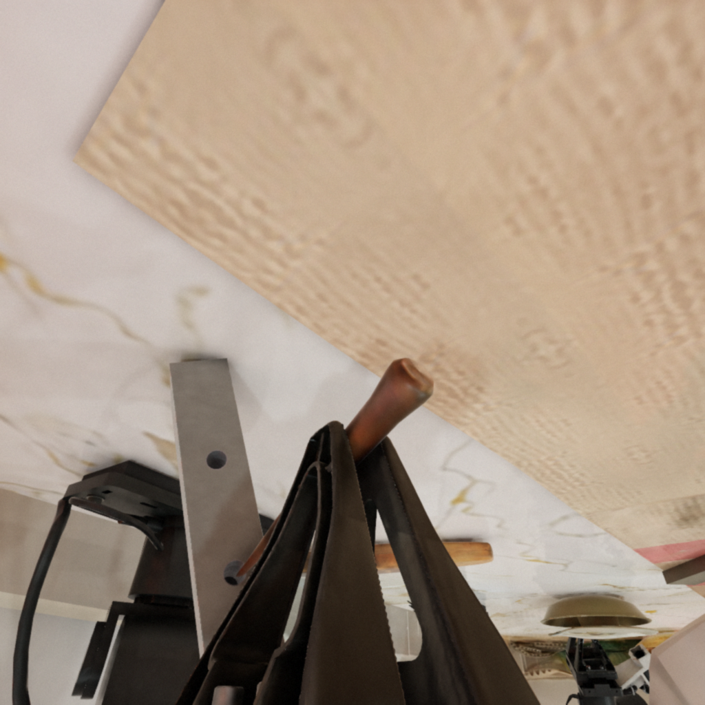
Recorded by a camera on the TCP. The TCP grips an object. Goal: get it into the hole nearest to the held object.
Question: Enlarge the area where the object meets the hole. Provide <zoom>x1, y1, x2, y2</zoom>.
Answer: <zoom>200, 530, 300, 630</zoom>
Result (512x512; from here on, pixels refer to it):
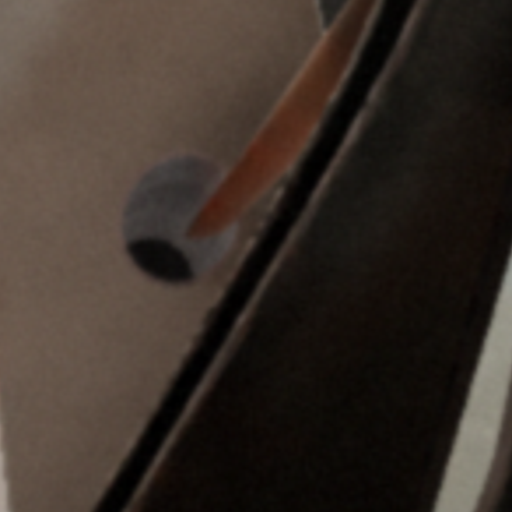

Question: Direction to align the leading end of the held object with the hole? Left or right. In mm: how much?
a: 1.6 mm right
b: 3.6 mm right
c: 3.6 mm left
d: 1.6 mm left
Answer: d

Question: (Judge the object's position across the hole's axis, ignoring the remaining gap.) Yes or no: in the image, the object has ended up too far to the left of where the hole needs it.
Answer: No

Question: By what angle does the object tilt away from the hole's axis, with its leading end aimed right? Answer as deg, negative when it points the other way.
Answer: -17

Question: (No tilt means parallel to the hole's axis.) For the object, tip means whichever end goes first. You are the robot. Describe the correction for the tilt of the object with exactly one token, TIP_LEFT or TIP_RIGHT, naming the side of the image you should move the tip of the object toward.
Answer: TIP_RIGHT

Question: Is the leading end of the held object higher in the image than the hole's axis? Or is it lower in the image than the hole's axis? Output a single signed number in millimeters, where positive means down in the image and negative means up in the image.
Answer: 1.6

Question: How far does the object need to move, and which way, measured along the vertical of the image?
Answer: 1.6 mm toward the top

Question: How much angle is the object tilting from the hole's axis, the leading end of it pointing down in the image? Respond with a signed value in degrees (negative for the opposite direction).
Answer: 19

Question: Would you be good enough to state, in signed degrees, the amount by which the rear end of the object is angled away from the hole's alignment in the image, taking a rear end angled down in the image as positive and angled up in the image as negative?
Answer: -19°
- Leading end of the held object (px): (203, 234)
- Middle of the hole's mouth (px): (181, 218)
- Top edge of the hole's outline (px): (190, 155)
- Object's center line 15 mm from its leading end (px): (296, 128)
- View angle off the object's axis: 36°
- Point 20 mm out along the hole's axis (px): (207, 163)
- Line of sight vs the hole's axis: 10°
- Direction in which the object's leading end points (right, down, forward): [-0.56, 0.72, 0.41]

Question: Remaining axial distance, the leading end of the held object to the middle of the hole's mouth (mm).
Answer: Unclear when looking along the axis: about 1 to 21 mm. A side view would settle it.
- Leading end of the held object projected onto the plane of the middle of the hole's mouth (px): (198, 242)
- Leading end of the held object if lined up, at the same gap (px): (185, 209)
